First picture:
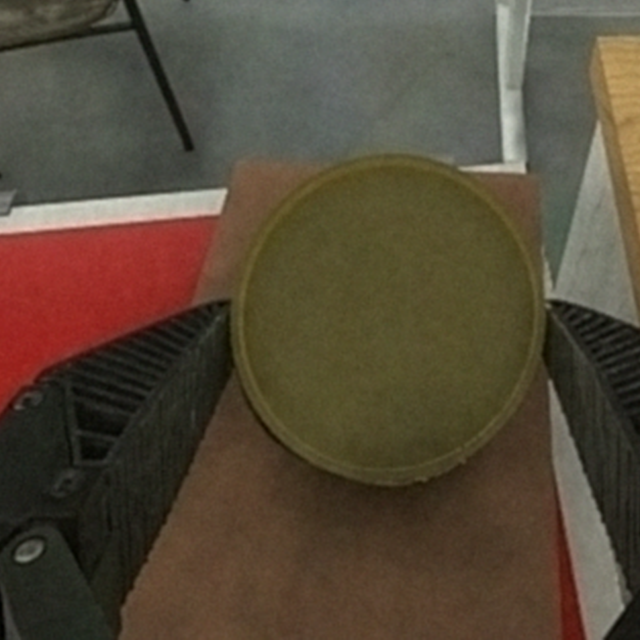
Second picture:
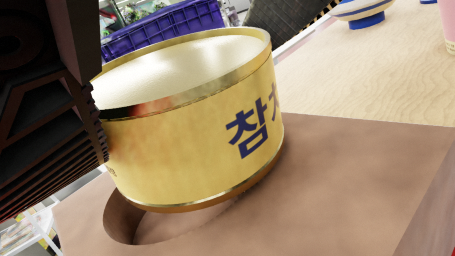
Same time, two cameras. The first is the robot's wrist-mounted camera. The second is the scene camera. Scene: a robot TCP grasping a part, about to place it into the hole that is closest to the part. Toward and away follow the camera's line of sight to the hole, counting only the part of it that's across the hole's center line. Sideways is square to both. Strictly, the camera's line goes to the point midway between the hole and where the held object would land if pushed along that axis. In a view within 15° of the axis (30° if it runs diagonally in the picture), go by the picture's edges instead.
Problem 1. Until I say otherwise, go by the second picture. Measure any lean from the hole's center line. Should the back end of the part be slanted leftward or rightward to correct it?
It should be slanted leftward.
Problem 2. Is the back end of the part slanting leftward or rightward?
It slants rightward.
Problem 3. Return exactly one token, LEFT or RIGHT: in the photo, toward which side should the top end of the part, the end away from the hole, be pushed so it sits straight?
LEFT
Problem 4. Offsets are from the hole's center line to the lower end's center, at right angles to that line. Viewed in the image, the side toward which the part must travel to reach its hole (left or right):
Left
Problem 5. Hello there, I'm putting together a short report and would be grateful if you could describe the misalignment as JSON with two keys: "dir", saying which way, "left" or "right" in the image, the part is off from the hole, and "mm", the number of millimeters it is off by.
{"dir": "right", "mm": 11.7}
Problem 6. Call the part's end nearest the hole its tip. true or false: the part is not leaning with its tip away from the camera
false
